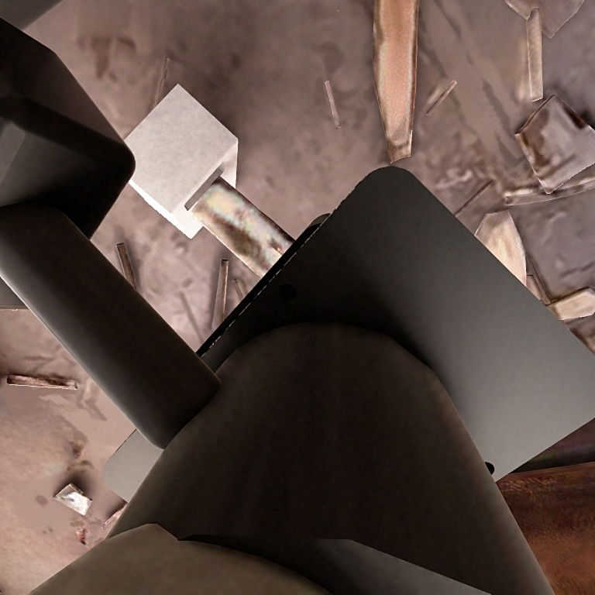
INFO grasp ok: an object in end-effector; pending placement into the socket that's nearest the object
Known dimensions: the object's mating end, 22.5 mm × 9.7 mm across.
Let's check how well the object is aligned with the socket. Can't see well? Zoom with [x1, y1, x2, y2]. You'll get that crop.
[160, 130, 300, 270]
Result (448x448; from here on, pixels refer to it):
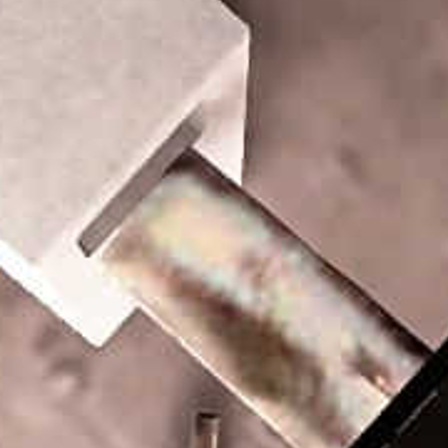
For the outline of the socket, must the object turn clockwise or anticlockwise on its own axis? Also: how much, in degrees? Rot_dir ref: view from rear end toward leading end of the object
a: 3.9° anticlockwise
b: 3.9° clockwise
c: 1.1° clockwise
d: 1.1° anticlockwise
b
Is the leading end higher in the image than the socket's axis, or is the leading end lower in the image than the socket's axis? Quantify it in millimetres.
Lower, 3.0 mm
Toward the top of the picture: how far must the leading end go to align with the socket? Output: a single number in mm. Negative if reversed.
3.0
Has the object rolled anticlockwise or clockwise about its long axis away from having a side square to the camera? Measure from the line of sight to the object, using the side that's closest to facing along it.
Clockwise
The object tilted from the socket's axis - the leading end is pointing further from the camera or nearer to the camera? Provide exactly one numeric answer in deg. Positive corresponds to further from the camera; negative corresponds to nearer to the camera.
4.1
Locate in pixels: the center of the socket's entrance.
(145, 180)
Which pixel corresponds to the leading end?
(142, 205)
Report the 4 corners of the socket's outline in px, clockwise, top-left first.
(207, 93), (208, 127), (87, 261), (74, 239)
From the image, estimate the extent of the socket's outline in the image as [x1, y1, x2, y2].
[74, 93, 208, 261]
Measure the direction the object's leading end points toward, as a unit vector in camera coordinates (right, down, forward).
[-0.76, -0.65, -0.09]
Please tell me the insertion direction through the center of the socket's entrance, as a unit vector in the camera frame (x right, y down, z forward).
[-0.75, -0.64, -0.16]
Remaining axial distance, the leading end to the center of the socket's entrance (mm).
1.9 mm
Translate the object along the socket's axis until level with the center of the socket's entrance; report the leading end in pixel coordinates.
(131, 196)
